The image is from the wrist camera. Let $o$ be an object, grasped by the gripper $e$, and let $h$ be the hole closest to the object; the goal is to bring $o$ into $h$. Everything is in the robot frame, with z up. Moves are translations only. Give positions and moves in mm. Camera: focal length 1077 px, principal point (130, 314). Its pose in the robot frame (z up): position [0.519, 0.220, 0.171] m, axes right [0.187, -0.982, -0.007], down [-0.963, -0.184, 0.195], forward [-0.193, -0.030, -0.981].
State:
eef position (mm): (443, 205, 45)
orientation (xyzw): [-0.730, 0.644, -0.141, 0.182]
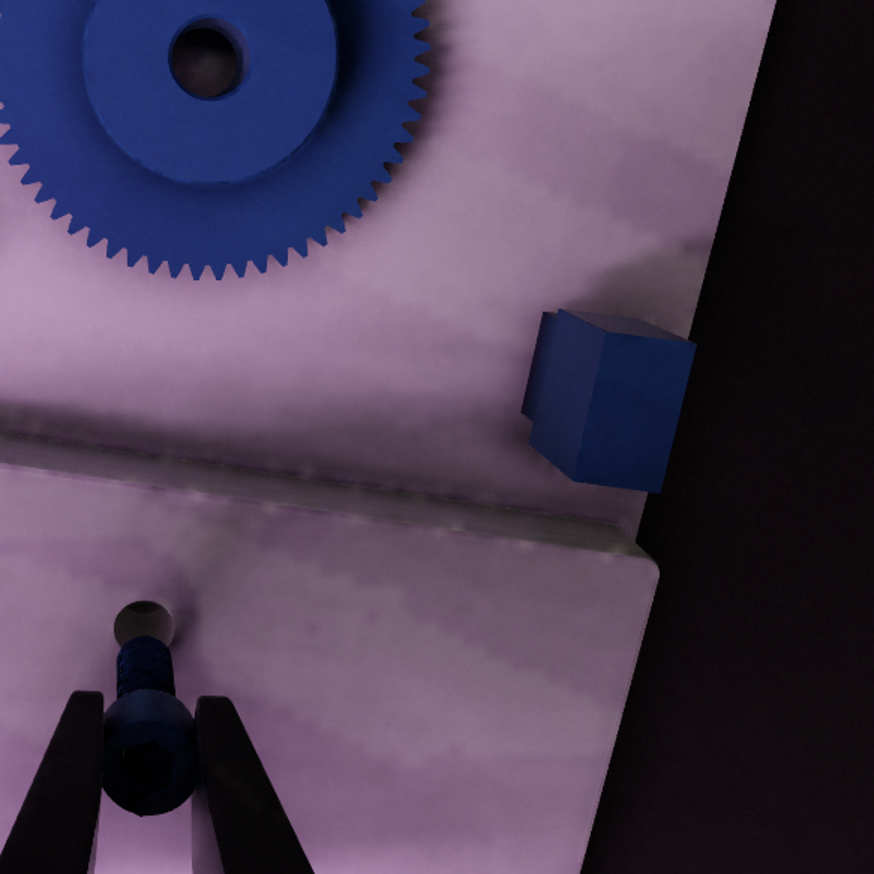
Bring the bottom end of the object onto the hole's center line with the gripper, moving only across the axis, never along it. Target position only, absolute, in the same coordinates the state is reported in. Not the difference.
(446, 206, 45)

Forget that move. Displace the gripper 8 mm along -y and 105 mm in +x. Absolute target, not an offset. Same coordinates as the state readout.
(548, 197, 45)

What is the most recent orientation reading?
[-0.730, 0.644, -0.141, 0.182]
